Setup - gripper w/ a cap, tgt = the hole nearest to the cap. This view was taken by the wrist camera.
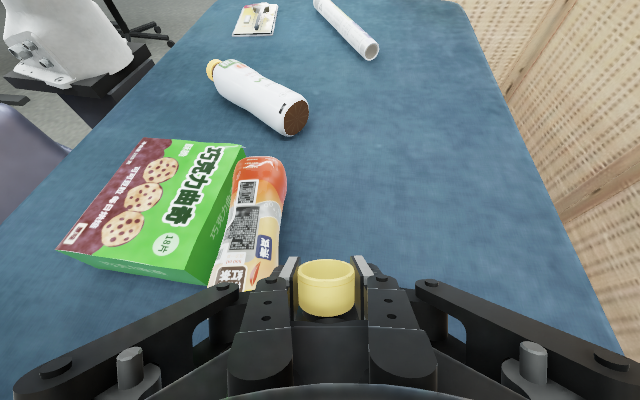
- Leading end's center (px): [326, 302]
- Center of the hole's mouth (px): [330, 310]
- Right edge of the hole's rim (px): [359, 310]
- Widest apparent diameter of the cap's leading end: 56 px
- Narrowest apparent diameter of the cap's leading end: 29 px
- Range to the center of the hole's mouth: 14.9 cm
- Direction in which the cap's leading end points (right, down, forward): [0.02, 0.99, 0.10]
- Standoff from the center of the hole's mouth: 6 mm
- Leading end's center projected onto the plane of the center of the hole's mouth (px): [326, 312]
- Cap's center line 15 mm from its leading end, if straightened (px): [325, 274]
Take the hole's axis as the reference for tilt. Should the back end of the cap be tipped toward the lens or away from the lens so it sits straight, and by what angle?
Away from the lens, 6°
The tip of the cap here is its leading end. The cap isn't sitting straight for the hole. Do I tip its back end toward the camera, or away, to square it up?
Away
